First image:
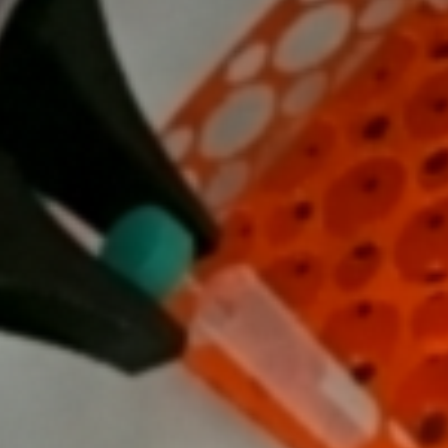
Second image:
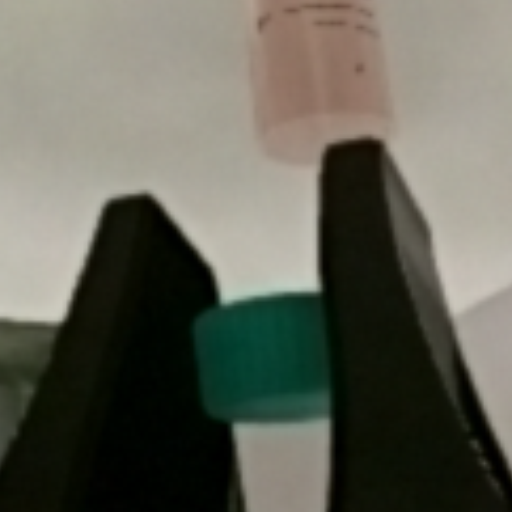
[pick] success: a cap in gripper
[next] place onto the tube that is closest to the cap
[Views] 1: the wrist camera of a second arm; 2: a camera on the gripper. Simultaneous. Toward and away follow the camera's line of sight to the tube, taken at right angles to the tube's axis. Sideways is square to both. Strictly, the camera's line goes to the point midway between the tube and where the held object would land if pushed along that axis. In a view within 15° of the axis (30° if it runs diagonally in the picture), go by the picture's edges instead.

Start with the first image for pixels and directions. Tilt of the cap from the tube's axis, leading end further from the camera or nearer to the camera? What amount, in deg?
Nearer, 1°
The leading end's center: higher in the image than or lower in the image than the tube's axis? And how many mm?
Lower, 6.7 mm
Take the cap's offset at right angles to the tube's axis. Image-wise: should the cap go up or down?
Up
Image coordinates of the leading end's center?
[155, 271]
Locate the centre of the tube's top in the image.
[223, 296]
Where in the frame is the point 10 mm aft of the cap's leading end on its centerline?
[130, 245]
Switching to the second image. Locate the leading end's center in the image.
[287, 318]
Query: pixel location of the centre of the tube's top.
[327, 142]
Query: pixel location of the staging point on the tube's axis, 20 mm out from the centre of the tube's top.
[346, 301]
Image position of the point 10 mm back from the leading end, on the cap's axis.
[296, 403]
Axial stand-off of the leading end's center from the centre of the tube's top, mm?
21.4 mm
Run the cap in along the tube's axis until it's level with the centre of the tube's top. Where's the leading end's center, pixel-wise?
[270, 146]
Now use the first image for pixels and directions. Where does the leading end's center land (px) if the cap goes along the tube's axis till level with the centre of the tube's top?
[207, 322]
